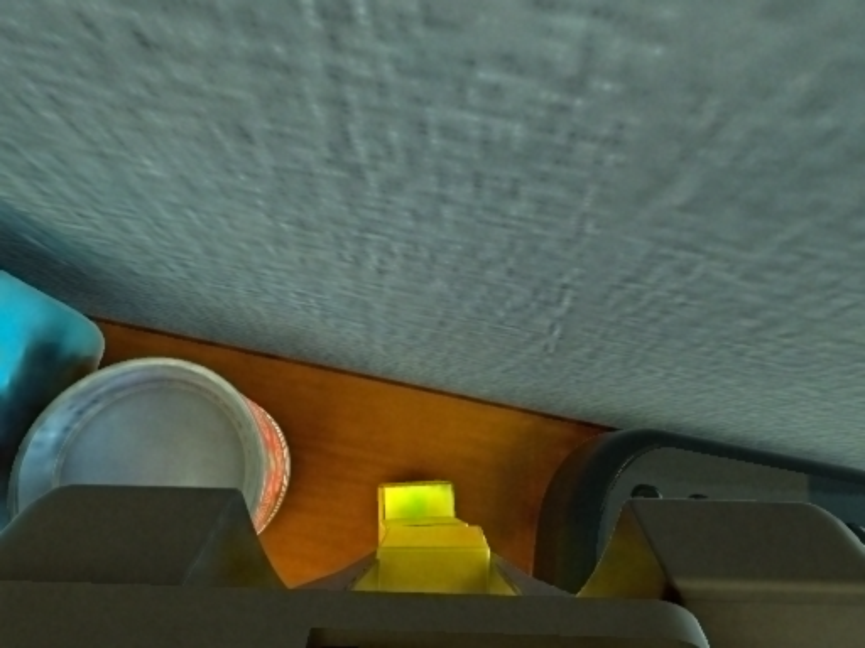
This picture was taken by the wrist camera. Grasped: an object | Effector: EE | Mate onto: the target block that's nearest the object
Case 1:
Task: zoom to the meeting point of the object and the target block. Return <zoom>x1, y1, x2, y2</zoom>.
<zoom>300, 408, 540, 648</zoom>
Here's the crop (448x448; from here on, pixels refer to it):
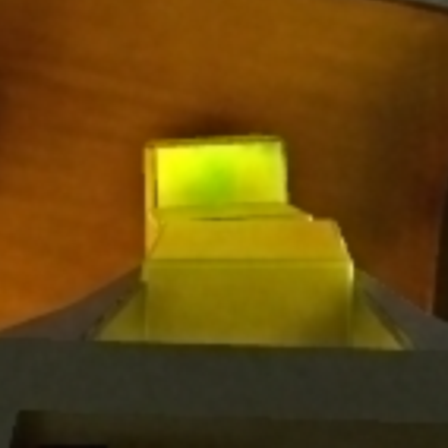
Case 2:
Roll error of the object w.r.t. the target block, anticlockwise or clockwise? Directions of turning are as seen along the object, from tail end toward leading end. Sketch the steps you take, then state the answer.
Across its leading end, its midline runs from (160, 309) to (340, 310)
Matched to the target block, that would run from (160, 313) to (340, 306)
So it's rolled about 2° clockwise
Final answer: clockwise
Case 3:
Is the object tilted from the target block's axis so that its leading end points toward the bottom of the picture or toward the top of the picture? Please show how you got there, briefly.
Leading end at (250, 309)
10 mm back along its center line: (250, 328)
If it were straight, that would be at (261, 322)
The difference has a component of 6.0 px toward the bottom of the picture
At about 7.03 px/mm, that's 6.0 / 7.03 = 0.9 mm
Its tail end leans asin(0.9 / 10) = 5° that way, so its leading end points toward the top of the picture
Final answer: up
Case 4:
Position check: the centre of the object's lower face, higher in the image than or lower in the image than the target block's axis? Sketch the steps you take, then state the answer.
Leading end at (250, 309), target block at (239, 308)
Gap along the axis ≈ 14.3 mm
Pushed straight on, it lands at (237, 294)
Its miss has a component of 14.0 px toward the top of the picture
Scale that way ≈ 6.07 px/mm
Offset = 14.0 / 6.07 = 2.3 mm
Final answer: higher
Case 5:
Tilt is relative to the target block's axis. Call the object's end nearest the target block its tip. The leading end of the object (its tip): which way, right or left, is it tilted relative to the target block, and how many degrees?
Right, 10°
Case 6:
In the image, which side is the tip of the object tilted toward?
Right
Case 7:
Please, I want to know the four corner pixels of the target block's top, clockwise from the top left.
(156, 221), (312, 210), (324, 396), (160, 413)
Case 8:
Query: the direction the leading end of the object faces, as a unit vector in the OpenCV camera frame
[0.01, 0.19, 0.98]
